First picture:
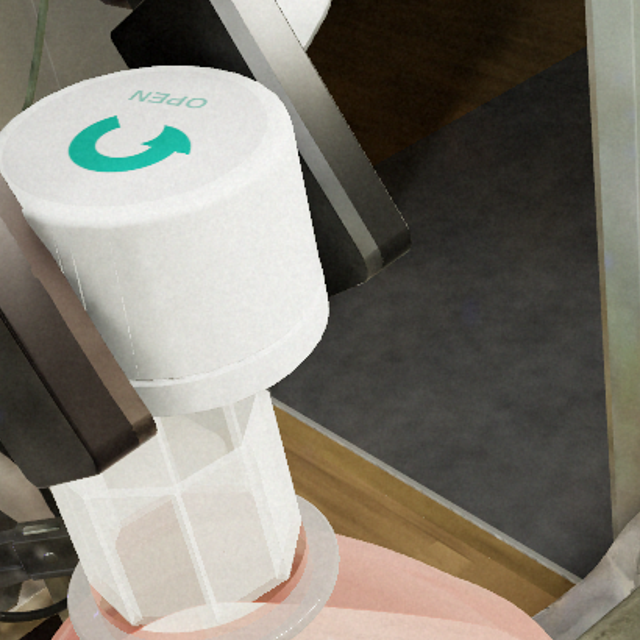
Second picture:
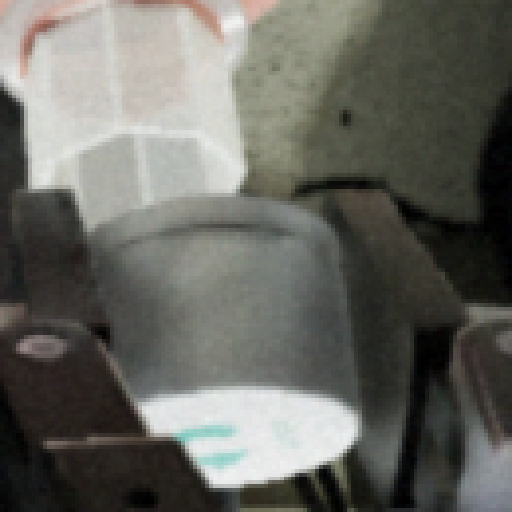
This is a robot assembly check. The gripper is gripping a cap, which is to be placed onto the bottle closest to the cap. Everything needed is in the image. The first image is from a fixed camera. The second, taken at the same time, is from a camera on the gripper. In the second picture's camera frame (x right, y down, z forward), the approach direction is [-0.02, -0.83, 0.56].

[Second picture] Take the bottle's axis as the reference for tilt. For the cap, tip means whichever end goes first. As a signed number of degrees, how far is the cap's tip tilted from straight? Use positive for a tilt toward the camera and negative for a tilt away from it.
+4°
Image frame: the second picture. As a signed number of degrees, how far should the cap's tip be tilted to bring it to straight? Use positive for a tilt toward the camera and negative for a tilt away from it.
-4°
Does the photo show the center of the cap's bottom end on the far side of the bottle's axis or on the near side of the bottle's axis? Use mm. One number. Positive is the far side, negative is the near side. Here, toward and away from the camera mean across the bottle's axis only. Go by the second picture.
2.2
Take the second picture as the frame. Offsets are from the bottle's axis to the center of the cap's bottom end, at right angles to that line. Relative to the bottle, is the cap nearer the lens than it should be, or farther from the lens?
Farther
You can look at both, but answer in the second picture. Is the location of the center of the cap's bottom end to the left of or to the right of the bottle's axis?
Right
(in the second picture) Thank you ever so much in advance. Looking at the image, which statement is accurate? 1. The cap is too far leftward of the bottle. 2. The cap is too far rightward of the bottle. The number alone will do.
2
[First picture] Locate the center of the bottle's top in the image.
(154, 424)
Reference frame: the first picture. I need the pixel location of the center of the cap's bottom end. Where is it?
(184, 325)
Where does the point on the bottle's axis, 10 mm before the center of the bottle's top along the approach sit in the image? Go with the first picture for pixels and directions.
(130, 350)
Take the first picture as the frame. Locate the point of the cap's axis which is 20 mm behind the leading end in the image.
(142, 162)
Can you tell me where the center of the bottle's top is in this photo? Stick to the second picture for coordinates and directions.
(136, 190)
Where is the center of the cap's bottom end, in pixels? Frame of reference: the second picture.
(202, 259)
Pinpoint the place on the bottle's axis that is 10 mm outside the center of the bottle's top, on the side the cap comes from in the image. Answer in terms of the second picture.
(145, 259)
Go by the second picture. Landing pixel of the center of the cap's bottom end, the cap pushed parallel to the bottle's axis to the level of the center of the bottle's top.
(192, 193)
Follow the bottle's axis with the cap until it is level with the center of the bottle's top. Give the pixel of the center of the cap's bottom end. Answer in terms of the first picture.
(204, 395)
